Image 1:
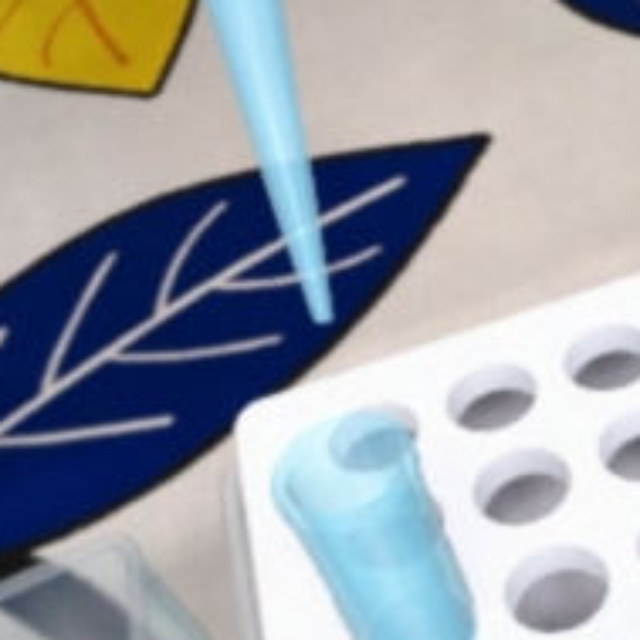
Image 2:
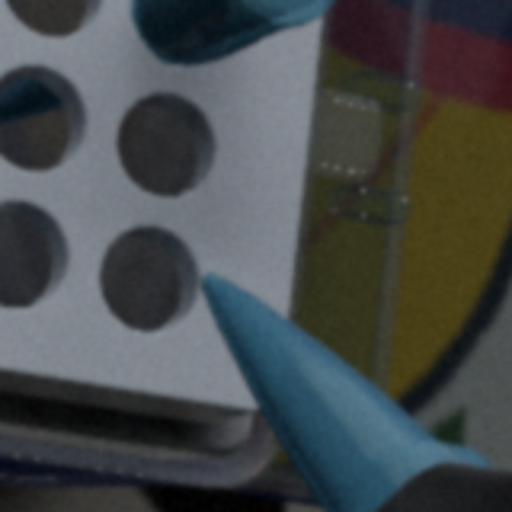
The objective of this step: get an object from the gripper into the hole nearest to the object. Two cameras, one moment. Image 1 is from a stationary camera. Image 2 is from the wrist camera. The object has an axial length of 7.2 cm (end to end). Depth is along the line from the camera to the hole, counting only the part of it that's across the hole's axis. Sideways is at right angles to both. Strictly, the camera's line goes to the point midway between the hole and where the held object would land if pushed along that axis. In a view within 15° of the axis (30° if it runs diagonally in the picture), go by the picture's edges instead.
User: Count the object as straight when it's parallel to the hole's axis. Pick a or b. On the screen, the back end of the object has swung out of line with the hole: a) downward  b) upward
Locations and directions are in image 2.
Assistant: a
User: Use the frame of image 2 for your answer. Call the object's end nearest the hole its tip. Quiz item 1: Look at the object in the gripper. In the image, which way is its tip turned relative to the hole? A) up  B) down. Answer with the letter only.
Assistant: A
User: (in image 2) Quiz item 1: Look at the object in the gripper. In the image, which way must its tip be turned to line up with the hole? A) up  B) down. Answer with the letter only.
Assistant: B
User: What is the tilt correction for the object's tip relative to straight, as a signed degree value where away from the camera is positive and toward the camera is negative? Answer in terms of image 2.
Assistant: -15°
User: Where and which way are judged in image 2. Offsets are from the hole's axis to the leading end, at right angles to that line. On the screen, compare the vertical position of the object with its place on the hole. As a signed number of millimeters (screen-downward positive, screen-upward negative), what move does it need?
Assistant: -1.5 mm
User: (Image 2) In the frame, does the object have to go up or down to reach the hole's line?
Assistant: It has to go up in the frame.
